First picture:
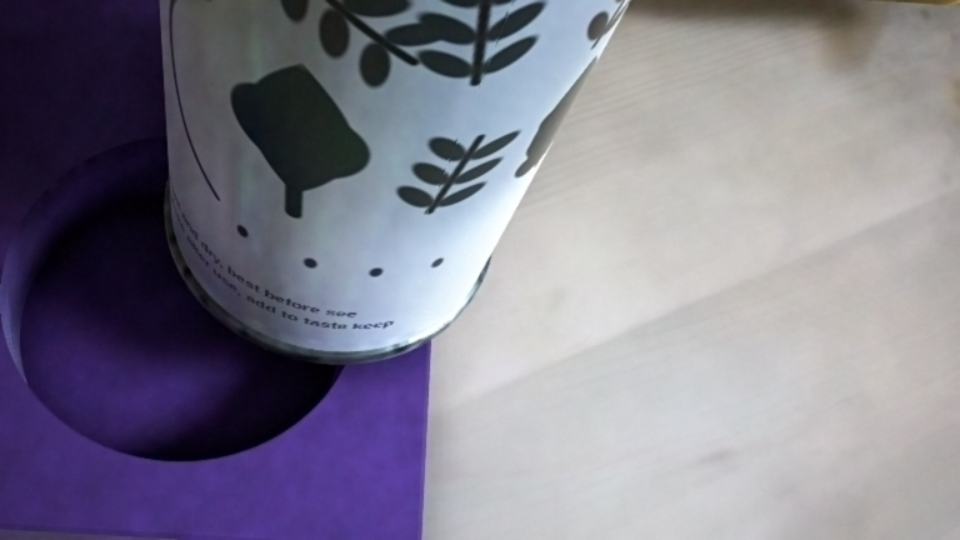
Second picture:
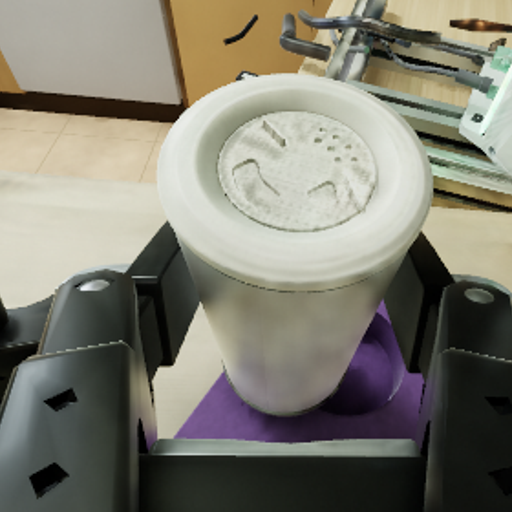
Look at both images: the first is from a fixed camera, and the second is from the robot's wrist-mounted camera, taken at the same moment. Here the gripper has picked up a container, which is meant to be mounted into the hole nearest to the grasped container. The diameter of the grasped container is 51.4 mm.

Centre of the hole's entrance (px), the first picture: [190, 288]
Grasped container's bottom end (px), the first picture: [335, 214]
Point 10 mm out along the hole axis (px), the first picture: [192, 265]
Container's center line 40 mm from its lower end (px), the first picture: [373, 49]
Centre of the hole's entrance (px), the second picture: [343, 352]
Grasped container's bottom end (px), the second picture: [286, 350]
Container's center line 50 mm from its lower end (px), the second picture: [290, 298]
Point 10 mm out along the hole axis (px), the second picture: [347, 342]
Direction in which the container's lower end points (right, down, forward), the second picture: [-0.09, 0.50, 0.86]
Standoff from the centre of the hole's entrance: 4.6 mm
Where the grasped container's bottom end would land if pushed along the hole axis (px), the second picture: [286, 355]
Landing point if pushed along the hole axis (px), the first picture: [330, 225]
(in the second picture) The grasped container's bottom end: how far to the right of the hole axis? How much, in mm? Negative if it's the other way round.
-23.4
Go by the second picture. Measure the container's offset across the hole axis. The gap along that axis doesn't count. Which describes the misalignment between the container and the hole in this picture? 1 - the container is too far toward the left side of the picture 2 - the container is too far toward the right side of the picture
1
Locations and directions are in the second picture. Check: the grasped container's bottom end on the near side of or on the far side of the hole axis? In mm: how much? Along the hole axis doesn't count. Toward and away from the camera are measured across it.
Near side, 6.8 mm
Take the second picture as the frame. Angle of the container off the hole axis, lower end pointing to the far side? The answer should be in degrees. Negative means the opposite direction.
7
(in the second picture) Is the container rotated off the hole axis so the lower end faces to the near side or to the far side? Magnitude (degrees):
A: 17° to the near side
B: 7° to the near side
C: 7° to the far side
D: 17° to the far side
C
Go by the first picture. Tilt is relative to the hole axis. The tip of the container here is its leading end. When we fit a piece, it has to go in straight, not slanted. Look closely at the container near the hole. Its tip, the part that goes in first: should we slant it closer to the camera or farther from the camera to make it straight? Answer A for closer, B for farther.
B
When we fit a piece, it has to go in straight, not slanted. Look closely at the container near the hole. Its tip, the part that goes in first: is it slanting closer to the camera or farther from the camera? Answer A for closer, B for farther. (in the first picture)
A
